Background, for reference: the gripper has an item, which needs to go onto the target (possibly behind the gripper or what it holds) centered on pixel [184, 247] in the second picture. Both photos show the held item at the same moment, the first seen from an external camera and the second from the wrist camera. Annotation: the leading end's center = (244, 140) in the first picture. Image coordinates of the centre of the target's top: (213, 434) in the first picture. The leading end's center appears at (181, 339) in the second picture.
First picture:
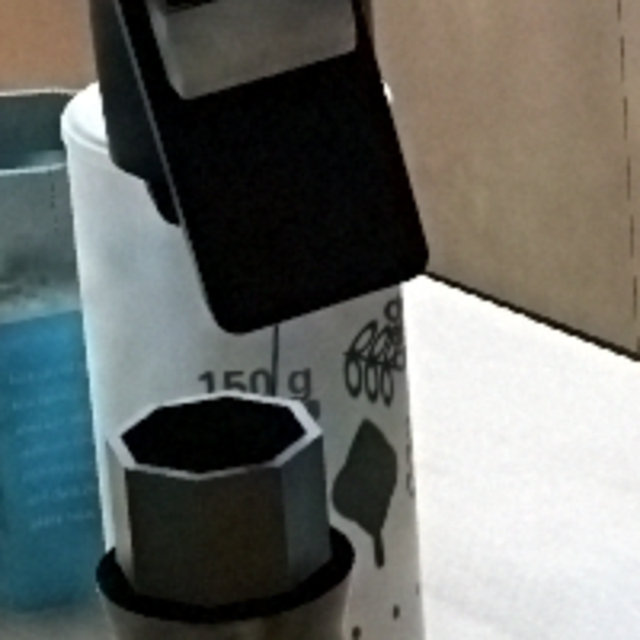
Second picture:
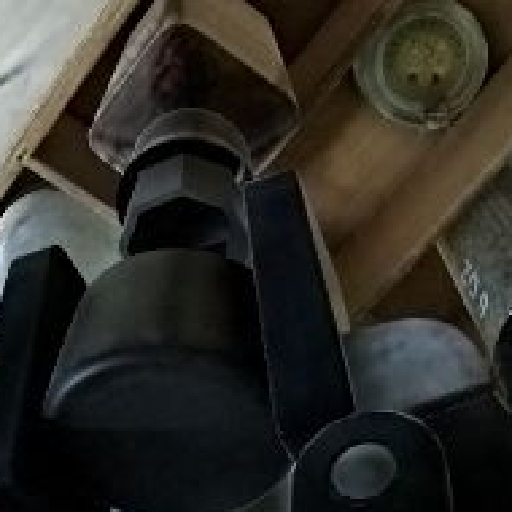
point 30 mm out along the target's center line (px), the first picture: (189, 158)
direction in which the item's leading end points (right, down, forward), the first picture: [0.06, 0.93, 0.37]
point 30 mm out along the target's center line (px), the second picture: (175, 364)
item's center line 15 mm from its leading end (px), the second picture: (172, 426)
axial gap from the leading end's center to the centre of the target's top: 32 mm
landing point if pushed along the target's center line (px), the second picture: (189, 216)
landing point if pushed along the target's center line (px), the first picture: (268, 437)

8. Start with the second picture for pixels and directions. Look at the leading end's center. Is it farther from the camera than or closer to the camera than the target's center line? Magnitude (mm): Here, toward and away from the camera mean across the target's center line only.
closer, 6 mm

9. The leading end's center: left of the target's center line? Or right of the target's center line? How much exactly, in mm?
0 mm

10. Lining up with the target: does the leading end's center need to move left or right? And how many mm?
0 mm

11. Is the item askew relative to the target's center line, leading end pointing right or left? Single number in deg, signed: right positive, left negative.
1
